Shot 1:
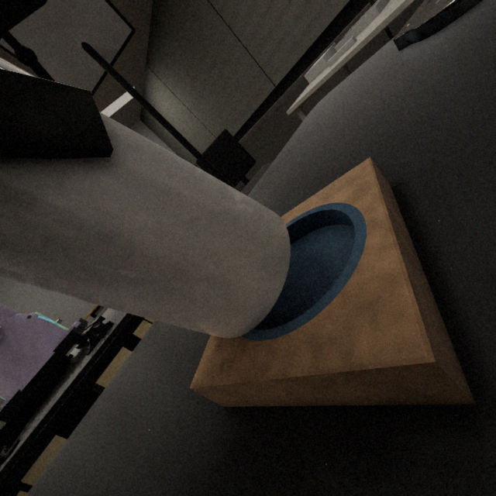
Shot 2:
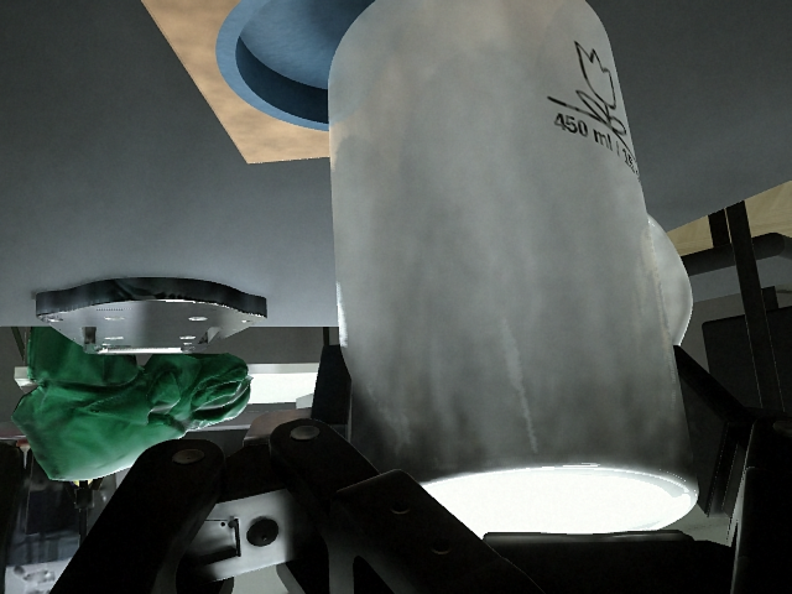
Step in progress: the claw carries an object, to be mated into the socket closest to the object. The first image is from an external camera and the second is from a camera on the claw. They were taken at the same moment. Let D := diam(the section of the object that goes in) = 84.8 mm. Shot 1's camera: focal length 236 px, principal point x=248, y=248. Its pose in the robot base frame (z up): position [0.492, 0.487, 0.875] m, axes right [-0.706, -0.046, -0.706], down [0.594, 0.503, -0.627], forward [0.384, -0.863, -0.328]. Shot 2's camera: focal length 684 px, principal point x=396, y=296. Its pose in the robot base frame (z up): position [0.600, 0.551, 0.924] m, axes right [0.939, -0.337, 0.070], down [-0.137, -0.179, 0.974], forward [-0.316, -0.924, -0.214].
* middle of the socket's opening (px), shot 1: x=286, y=263
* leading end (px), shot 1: x=239, y=269
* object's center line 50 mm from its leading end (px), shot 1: x=166, y=239
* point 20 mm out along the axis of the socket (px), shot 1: x=263, y=242
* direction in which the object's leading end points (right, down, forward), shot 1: [0.74, 0.37, 0.57]
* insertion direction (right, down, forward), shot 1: [0.71, 0.63, 0.33]
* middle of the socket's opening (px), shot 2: x=377, y=63
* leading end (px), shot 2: x=468, y=92
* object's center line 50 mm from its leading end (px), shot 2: x=484, y=220
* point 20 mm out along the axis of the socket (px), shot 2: x=381, y=121
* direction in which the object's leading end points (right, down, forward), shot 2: [-0.03, -0.84, 0.54]
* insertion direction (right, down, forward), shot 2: [-0.07, -0.97, 0.21]
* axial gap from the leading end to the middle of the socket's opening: 14 mm
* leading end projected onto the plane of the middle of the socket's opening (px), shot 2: x=463, y=49
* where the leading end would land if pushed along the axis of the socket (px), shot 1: x=255, y=282
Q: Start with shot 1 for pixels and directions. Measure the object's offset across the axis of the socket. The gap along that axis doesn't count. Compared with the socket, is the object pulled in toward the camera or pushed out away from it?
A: Pushed out
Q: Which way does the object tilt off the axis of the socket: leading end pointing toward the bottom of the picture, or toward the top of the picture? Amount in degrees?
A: up, 13°
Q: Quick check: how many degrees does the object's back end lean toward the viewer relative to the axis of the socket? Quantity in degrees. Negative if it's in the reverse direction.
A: 16
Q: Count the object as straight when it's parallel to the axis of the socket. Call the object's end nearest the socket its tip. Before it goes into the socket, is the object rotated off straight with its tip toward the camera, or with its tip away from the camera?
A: It's rotated with its tip away from the camera.
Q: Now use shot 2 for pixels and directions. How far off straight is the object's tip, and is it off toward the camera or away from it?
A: 20°, away from the camera
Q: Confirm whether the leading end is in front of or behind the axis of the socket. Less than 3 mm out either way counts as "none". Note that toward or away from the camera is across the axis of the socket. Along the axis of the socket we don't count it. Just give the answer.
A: none
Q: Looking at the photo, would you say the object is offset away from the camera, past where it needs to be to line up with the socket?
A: No
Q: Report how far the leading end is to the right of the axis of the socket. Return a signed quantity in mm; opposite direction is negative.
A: 27
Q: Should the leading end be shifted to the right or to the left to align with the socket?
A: left
